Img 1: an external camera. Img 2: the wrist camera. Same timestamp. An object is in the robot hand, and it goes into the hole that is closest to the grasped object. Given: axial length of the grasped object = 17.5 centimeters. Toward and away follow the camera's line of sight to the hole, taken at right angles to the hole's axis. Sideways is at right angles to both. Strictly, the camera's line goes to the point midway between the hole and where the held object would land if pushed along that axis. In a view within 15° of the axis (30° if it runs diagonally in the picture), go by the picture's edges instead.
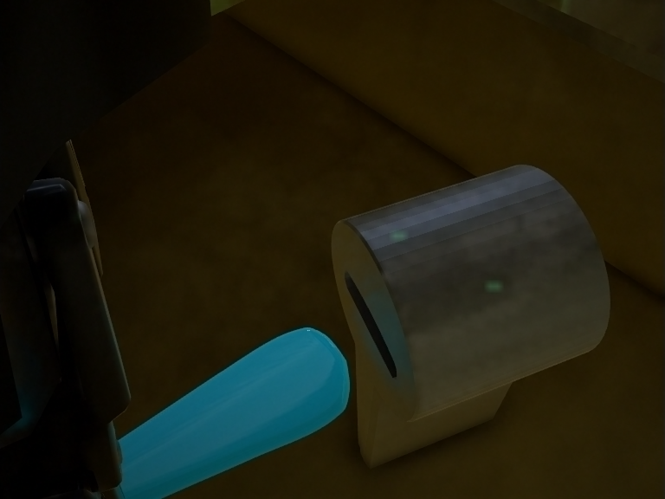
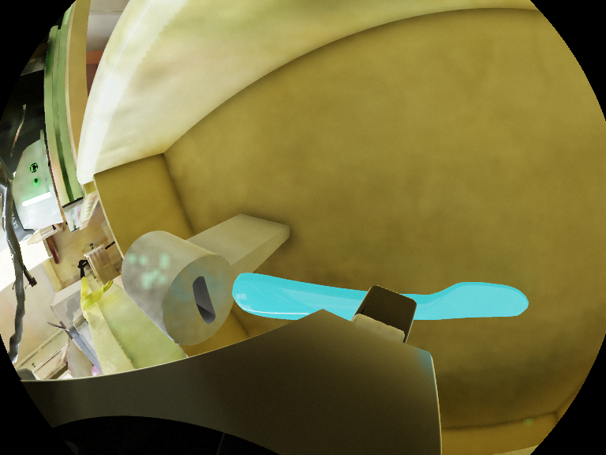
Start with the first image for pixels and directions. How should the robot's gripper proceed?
Tilt the object's tail end 9° toward the top of the picture and 16° toward the viewer, pivoting on its leading end. Shift the object 5.5 mm toward the top of the picture and 13.9 mm toward the viewer. Then slide it straight in.
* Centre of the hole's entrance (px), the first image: (369, 321)
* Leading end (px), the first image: (342, 356)
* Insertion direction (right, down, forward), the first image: [0.93, -0.30, 0.22]
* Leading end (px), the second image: (234, 292)
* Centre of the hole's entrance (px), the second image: (204, 302)
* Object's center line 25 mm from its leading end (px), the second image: (284, 300)
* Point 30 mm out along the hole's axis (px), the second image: (256, 332)
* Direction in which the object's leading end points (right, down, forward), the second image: [-0.99, -0.08, 0.12]
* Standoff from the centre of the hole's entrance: 5.7 mm
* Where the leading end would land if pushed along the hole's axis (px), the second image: (225, 288)
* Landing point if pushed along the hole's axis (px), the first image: (364, 348)
